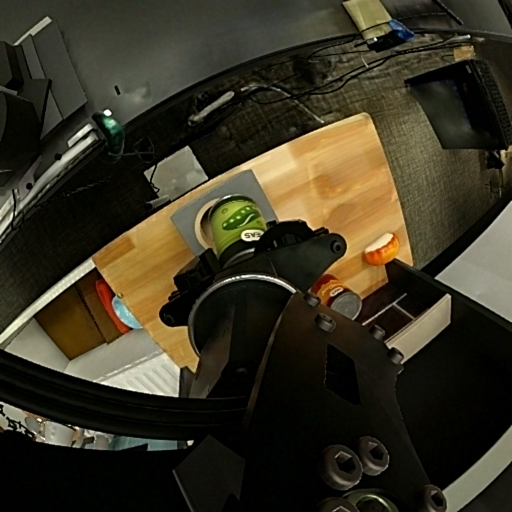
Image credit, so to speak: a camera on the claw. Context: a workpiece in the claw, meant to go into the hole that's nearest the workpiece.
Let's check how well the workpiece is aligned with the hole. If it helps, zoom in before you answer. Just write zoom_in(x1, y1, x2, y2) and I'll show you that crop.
zoom_in(170, 160, 310, 300)
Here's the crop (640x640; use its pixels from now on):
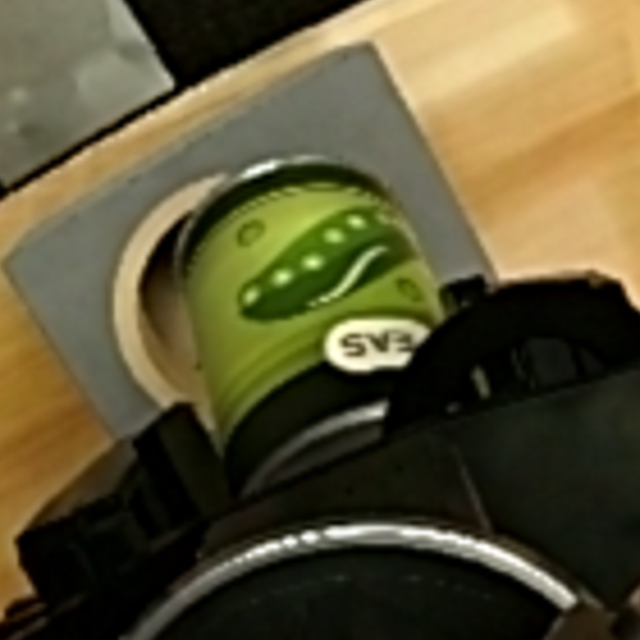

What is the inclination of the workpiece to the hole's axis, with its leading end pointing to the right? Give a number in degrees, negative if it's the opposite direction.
-7

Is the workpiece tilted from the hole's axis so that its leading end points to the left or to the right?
Left

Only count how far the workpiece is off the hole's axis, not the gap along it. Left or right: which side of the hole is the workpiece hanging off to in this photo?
right

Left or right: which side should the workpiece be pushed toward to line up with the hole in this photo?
left

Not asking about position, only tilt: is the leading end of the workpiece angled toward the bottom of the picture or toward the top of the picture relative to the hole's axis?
Up

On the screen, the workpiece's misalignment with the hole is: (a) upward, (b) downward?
(a) upward

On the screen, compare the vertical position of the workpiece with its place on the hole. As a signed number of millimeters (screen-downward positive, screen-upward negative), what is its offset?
-14.0 mm
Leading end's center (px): [290, 246]
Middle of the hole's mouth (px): [247, 306]
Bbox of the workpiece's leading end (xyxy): [175, 151, 403, 331]
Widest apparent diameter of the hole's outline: 225 px
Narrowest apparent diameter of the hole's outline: 218 px
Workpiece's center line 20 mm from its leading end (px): [315, 320]
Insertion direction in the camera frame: [-0.20, -0.30, 0.93]
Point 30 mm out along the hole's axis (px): [260, 338]
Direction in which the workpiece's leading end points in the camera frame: [-0.28, -0.75, 0.60]

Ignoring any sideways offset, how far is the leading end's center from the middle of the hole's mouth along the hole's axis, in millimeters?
Unclear when looking along the axis: probably 12 to 36 mm. A look from the side would settle it.
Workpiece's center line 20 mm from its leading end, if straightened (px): [303, 263]
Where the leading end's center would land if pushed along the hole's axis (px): [281, 235]
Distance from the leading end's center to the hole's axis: 15.7 mm
